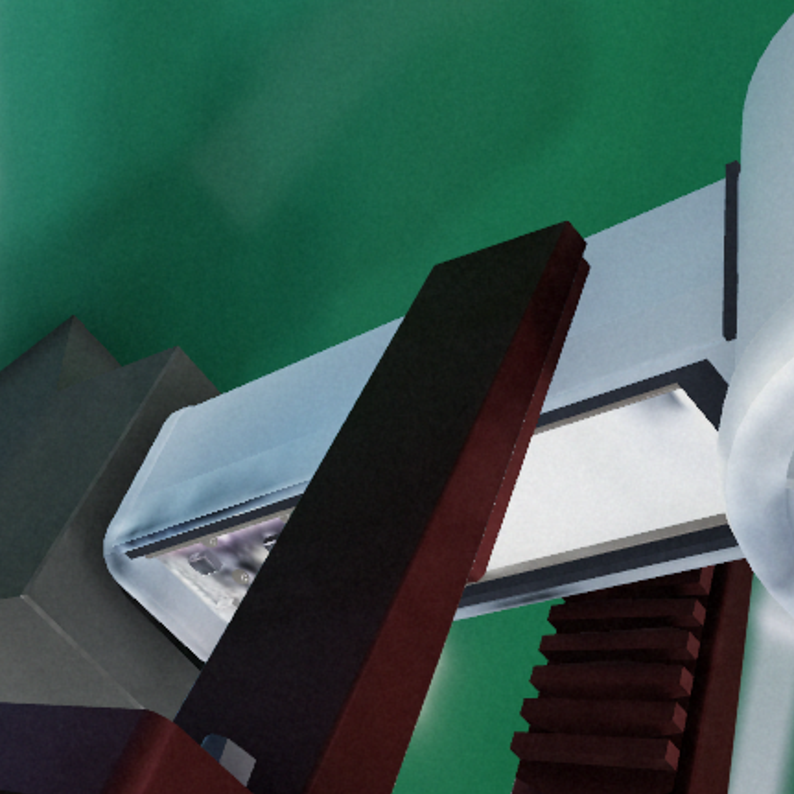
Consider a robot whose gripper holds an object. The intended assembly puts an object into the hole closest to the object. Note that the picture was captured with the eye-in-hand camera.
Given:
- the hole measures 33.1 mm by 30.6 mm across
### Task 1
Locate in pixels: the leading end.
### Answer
(197, 533)
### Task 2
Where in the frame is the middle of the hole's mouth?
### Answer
(210, 548)
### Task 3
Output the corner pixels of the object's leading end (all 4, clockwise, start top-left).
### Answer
(175, 397), (289, 511), (222, 683), (88, 559)
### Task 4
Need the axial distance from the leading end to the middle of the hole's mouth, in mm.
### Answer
4.0 mm
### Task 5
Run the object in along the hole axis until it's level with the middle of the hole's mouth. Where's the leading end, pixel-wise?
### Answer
(181, 536)
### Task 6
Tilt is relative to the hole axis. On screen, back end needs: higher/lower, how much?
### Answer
Lower, 4°
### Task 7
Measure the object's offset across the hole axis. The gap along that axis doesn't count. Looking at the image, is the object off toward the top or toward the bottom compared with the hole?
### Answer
It's off toward the top of the image.
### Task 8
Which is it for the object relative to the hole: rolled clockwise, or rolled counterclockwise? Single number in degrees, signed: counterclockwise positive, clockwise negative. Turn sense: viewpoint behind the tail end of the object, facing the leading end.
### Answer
+1
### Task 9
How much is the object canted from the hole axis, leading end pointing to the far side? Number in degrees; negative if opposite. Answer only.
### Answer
-1
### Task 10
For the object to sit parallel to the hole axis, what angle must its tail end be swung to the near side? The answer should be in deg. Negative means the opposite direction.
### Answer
+1
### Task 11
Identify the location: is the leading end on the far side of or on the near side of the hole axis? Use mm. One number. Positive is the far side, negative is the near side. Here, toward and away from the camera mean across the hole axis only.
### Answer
-5.8
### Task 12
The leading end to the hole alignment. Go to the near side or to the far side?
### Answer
far side
